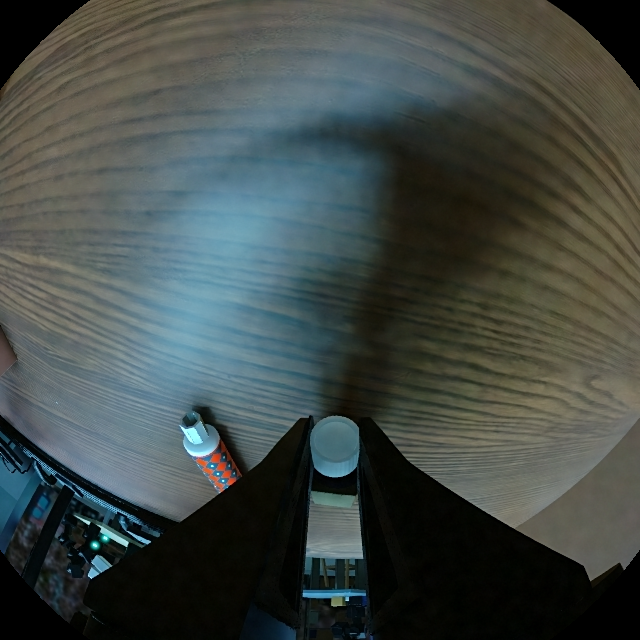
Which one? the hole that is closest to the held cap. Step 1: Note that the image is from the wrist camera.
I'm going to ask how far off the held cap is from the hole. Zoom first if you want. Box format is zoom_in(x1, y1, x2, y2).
zoom_in(280, 400, 380, 500)
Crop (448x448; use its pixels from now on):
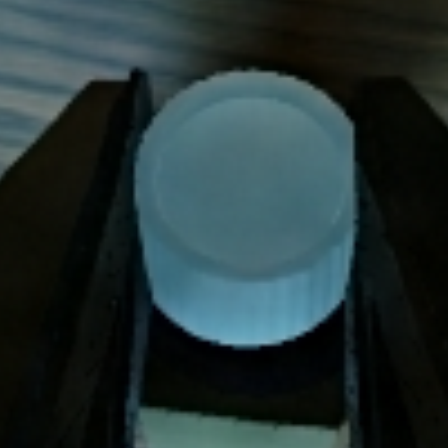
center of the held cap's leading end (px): [248, 240]
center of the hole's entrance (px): [258, 266]
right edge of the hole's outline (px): [370, 267]
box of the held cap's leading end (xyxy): [134, 137, 361, 347]
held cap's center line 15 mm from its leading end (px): [250, 182]
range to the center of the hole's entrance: 10.5 cm
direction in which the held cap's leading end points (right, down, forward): [0.04, 0.69, 0.72]
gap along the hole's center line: 6.0 mm
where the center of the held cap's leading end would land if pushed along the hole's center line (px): [247, 264]
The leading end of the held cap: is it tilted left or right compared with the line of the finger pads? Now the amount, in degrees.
left, 1 deg
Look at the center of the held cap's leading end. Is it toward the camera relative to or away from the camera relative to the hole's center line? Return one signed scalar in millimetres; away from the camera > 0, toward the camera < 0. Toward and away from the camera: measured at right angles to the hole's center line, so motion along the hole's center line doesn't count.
0.2
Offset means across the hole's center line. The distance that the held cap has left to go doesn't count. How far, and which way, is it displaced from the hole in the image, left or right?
1.0 mm left
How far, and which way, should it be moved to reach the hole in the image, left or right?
1.0 mm right
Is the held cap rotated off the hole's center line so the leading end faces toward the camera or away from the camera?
away
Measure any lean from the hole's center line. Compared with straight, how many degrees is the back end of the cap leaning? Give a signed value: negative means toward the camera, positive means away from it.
-5°
